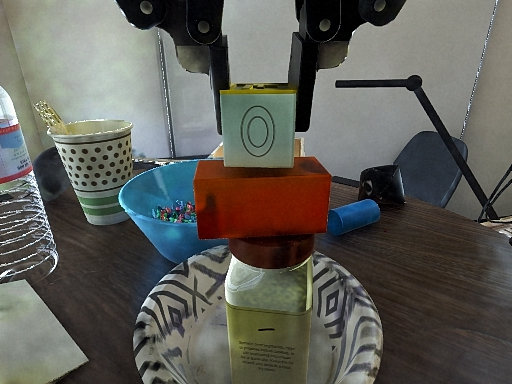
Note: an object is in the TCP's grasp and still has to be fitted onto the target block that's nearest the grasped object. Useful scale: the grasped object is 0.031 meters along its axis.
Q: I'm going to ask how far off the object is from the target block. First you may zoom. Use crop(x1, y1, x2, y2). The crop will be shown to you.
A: crop(120, 30, 380, 290)
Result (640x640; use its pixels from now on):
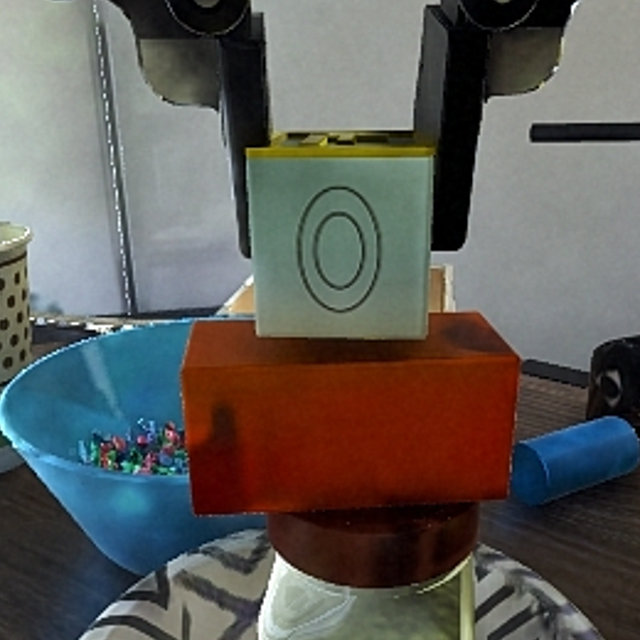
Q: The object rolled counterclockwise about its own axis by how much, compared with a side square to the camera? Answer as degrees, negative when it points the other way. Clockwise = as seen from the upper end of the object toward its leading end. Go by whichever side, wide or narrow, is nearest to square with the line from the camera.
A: -5
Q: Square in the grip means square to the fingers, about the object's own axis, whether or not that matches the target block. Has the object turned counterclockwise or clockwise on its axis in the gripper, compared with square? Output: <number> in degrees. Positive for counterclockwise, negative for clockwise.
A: -10
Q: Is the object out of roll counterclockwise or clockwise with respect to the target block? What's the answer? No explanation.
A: clockwise
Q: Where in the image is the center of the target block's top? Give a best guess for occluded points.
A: (345, 336)
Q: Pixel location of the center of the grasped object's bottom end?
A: (346, 313)
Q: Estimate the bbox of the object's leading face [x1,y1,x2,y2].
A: [253, 291, 427, 341]
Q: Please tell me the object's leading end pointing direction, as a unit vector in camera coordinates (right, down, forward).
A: [0.02, 0.92, 0.40]
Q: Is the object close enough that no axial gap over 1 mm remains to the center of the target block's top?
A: no
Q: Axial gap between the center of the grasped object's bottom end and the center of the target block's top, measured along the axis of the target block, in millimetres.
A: 4 mm
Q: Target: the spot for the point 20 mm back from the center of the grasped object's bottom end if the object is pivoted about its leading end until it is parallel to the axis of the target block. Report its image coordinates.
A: (347, 203)
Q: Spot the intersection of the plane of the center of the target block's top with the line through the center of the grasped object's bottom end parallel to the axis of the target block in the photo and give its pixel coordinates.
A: (346, 336)
